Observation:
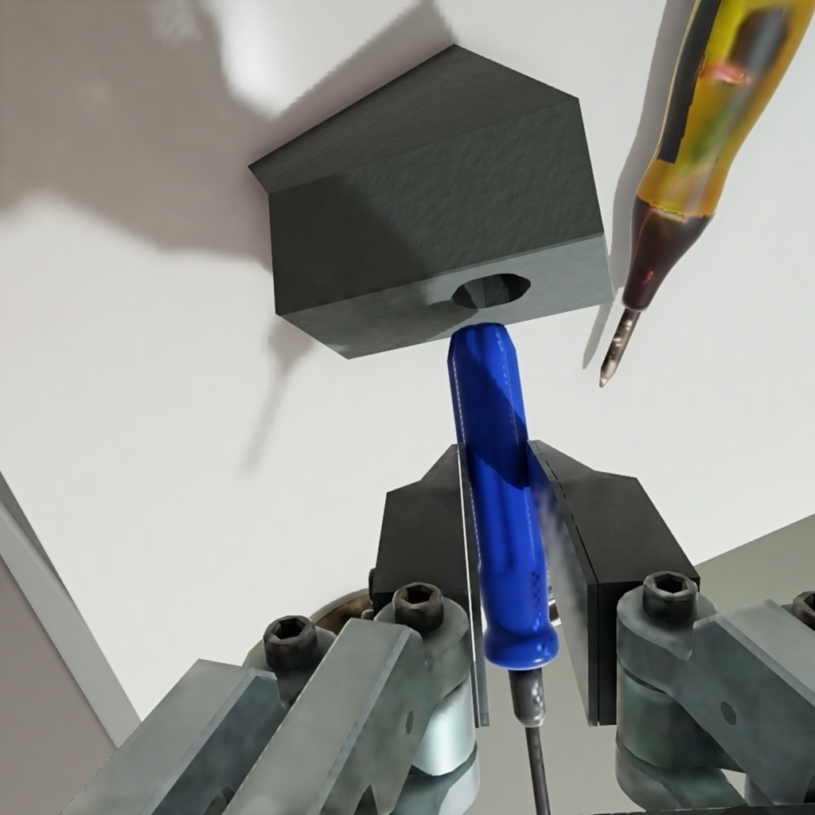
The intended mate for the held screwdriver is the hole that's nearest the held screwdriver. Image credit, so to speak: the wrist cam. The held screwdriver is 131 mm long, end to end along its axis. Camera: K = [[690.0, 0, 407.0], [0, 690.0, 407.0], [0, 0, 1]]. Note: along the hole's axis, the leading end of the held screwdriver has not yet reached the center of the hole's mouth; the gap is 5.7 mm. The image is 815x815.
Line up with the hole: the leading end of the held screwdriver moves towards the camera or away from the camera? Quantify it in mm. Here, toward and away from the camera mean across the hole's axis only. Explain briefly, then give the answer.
Leading end at [477, 325], hole at [490, 292]
Gap along the axis ≈ 5.7 mm
Pushed straight in, it lands at [474, 299]
Its miss has a component of 5.1 px away from the camera
Scale that way ≈ 1.93 px/mm
Offset = 5.1 / 1.93 = 2.6 mm
Final answer: 2.6 mm towards
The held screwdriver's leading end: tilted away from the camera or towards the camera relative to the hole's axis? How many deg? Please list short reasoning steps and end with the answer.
If it were straight, the held screwdriver would be seen about 70° from end-on
It's seen about 80° from end-on
Its rear end leans 80 - 70 = 10° away from the camera, so its leading end points towards the camera
Final answer: 10 degrees towards
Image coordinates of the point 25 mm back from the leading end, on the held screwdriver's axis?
[494, 448]
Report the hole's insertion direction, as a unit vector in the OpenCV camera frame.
[-0.10, -0.96, 0.25]
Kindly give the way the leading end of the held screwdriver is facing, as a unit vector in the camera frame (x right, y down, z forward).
[-0.13, -0.99, 0.06]
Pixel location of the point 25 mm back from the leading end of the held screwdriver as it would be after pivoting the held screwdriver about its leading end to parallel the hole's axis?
[494, 446]
